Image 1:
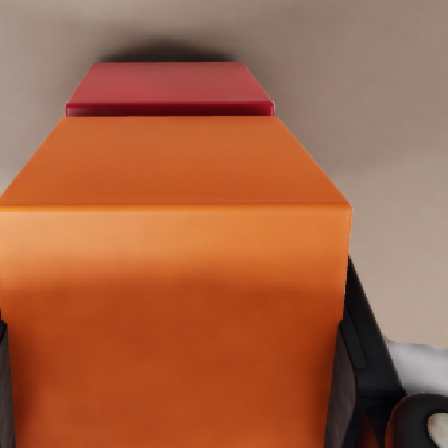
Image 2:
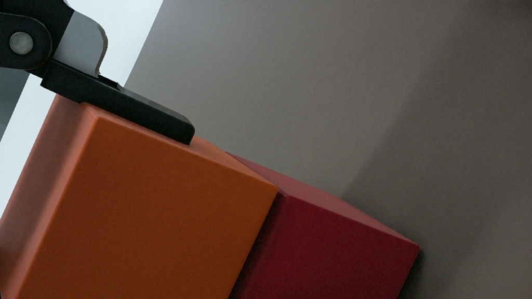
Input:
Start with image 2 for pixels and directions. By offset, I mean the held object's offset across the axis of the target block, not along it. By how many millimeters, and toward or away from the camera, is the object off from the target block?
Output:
3 mm away from the camera.

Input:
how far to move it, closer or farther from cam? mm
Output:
closer, 3 mm

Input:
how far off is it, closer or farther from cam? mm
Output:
farther, 3 mm

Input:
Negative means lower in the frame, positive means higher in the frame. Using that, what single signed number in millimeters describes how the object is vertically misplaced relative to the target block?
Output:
+1 mm

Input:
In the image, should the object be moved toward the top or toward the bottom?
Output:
Bottom

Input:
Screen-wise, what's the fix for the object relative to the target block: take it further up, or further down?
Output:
Take it further down on the screen.

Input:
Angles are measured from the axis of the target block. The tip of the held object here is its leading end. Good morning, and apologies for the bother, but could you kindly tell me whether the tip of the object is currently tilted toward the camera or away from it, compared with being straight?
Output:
Away

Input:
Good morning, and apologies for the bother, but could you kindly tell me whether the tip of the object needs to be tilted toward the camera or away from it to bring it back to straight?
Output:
Toward

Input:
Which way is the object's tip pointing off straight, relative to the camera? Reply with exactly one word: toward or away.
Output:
away
